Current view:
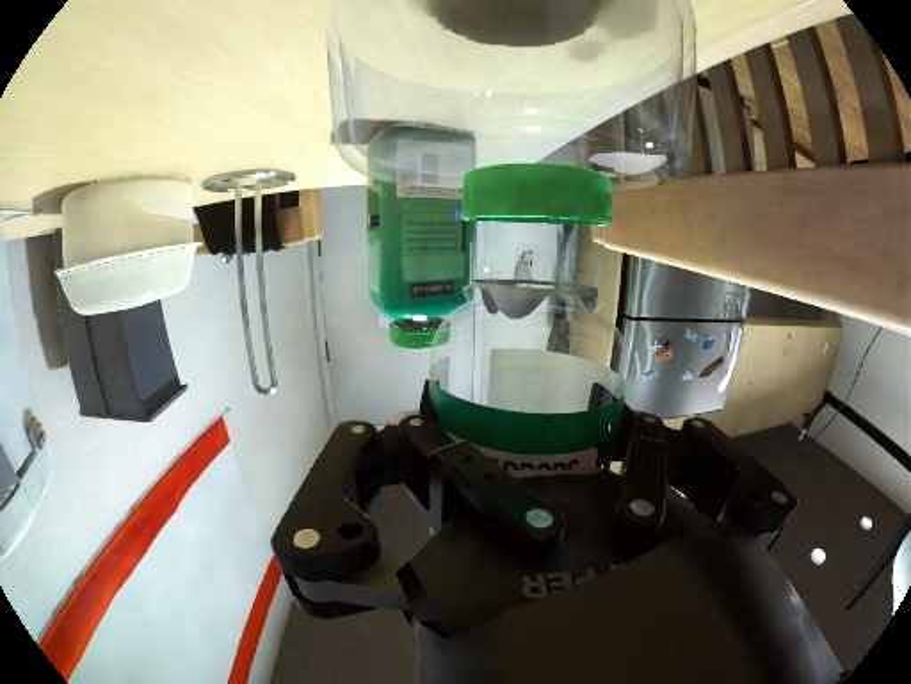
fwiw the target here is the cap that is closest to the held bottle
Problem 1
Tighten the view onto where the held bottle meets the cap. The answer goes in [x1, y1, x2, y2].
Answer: [440, 190, 790, 540]
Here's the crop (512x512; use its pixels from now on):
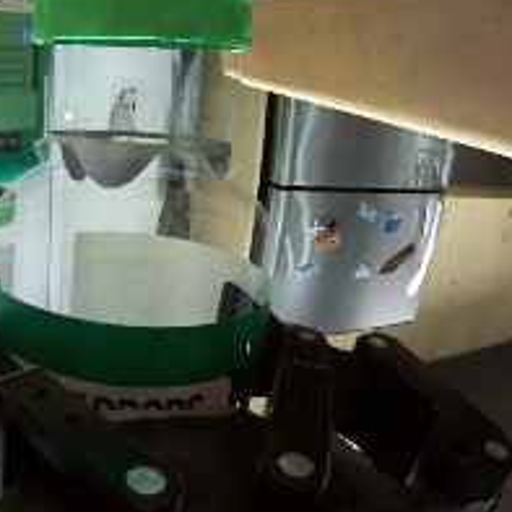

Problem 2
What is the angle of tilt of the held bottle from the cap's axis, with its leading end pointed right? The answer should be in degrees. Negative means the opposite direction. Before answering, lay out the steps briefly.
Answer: Leading end at (141, 80)
50 mm back along its center line: (130, 265)
If it were straight, that would be at (130, 260)
The difference has a component of 0.1 px right
At about 3.54 px/mm, that's 0.1 / 3.54 = 0.0 mm
Its tail end leans asin(0.0 / 50) = 0° that way
Answer: 0
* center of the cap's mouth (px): (141, 42)
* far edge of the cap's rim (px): (141, 45)
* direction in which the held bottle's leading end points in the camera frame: [0.02, -0.97, -0.23]
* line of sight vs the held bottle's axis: 87 deg
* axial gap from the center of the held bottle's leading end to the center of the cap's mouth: 10.4 mm
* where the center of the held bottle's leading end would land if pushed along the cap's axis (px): (142, 41)
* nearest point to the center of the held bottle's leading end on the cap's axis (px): (140, 80)
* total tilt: 5 deg
